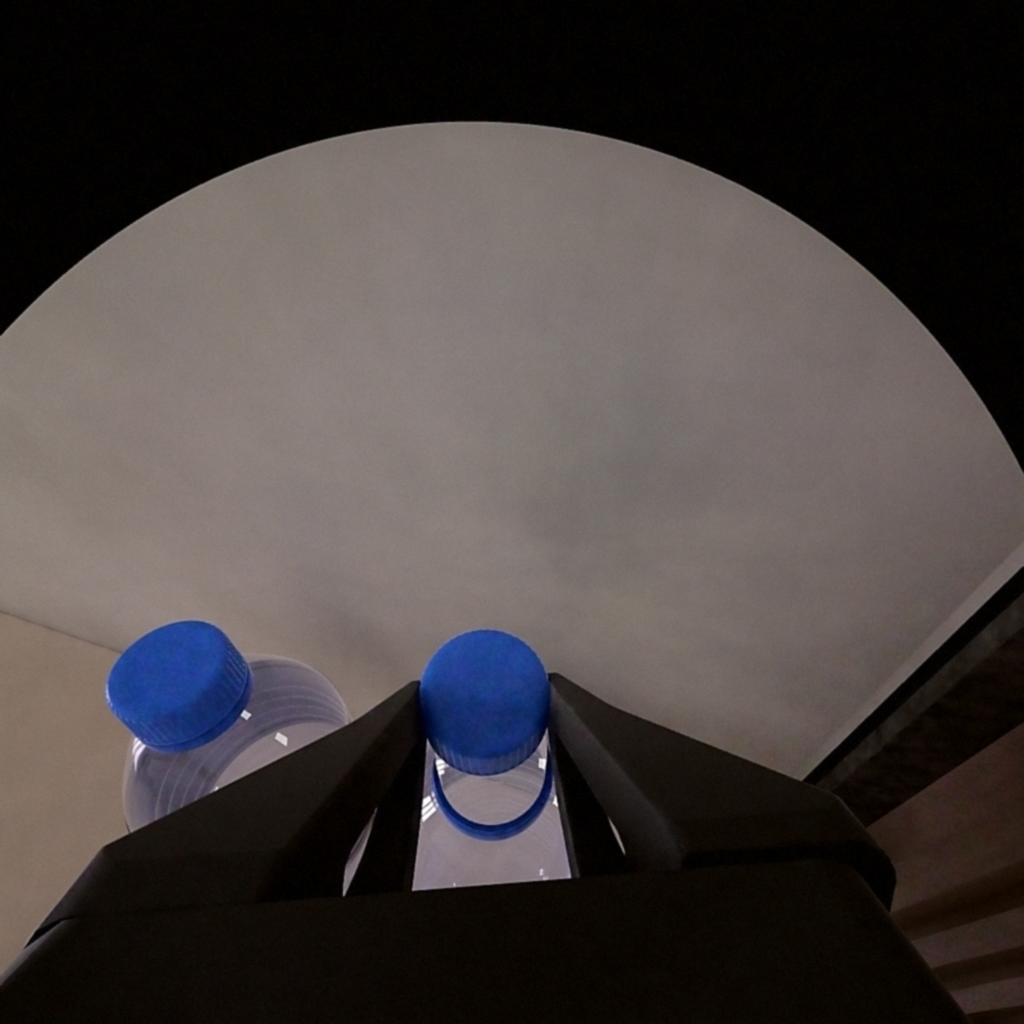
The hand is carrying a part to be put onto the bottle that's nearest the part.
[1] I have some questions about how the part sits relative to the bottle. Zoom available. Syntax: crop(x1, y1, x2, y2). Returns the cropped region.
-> crop(290, 580, 600, 890)
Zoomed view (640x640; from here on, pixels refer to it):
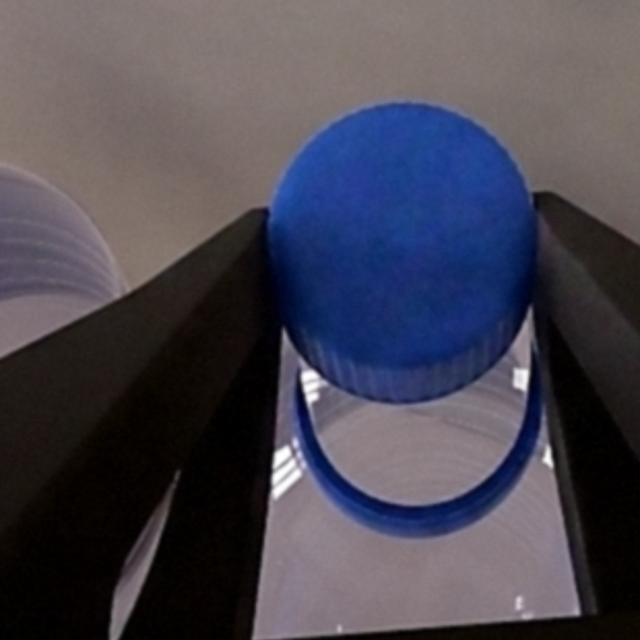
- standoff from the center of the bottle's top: 4.2 mm
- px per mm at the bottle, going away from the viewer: 9.1
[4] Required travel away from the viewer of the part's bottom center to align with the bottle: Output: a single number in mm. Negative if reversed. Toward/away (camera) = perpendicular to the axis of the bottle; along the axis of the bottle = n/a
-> -7.6
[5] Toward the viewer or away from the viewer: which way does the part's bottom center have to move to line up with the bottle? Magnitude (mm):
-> toward, 7.6 mm
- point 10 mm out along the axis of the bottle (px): (413, 306)
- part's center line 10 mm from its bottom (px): (402, 231)
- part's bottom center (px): (404, 263)
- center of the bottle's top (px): (415, 346)
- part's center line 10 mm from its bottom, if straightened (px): (401, 220)
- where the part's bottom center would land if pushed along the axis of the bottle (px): (405, 280)
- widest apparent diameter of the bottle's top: 237 px
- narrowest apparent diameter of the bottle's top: 226 px
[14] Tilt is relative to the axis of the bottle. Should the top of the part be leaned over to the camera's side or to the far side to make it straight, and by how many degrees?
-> To the far side, 7 degrees.
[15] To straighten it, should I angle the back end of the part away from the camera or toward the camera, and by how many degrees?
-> Away from the camera, 7 degrees
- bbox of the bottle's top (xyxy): [299, 237, 530, 471]
